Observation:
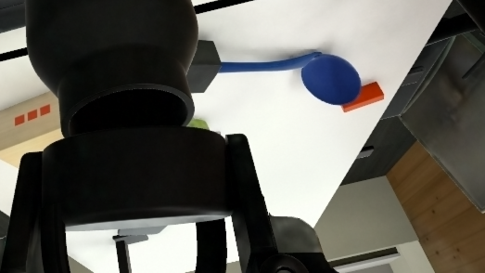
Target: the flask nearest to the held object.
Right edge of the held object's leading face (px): (223, 141)
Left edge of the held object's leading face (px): (44, 155)
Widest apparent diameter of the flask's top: 135 px
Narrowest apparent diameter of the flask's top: 65 px
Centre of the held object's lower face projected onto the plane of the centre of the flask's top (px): (126, 102)
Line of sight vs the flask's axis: 61°
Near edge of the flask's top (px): (122, 86)

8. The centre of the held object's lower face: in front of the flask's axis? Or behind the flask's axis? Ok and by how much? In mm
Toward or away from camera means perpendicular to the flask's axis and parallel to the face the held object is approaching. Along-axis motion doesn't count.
15.1 mm in front

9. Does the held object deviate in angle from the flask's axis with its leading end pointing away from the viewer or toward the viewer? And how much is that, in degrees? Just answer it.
13° toward

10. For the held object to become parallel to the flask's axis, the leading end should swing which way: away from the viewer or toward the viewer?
Away
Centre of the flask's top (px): (129, 123)

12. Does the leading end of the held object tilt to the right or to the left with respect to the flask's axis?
Right

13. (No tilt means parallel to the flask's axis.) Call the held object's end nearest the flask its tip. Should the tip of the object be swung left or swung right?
It should be swung left.
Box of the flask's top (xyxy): [60, 84, 194, 153]
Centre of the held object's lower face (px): (134, 148)
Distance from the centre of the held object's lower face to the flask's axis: 15.1 mm
